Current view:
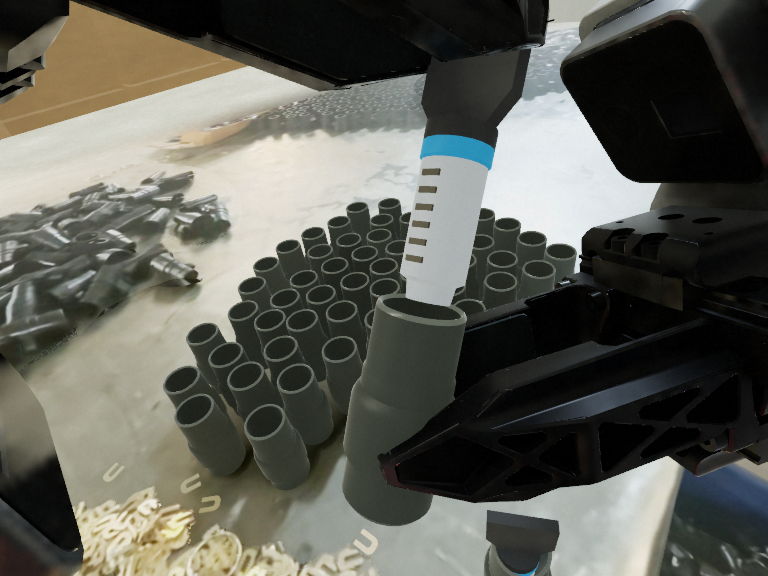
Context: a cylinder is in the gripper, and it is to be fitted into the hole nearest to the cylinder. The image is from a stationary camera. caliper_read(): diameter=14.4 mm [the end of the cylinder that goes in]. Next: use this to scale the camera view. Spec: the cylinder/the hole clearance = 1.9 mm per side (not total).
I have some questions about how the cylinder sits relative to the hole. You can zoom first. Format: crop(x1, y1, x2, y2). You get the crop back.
crop(270, 80, 600, 410)
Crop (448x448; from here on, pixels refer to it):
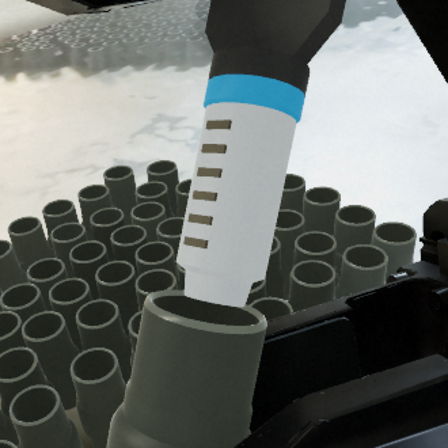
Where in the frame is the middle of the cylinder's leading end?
[214, 300]
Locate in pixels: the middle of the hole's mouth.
[206, 307]
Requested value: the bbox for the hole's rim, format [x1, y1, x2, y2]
[152, 291, 260, 325]
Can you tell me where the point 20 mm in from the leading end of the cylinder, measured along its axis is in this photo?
[238, 178]
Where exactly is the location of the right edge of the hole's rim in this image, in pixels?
[261, 317]
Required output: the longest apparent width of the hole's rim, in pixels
110
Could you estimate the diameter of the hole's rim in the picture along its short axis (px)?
27
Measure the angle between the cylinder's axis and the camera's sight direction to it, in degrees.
85
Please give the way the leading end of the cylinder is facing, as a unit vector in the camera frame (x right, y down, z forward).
[-0.19, 0.98, 0.08]
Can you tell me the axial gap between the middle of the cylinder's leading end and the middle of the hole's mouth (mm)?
2
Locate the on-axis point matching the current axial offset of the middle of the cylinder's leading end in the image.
[208, 295]
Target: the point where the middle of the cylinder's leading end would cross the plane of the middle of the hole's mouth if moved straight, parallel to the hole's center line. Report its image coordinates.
[211, 311]
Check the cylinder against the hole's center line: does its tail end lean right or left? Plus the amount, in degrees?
1° right
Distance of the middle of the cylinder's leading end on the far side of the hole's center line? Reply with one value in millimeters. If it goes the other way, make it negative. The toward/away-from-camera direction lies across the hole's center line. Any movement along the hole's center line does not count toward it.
-2
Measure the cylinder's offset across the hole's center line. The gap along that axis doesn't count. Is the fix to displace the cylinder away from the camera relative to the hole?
Yes
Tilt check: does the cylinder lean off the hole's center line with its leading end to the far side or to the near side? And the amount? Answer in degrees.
8° to the near side
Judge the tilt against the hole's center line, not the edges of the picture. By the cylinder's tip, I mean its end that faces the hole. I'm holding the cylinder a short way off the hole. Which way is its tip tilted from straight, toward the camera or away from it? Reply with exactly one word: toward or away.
toward
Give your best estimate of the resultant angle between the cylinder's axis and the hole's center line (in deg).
8
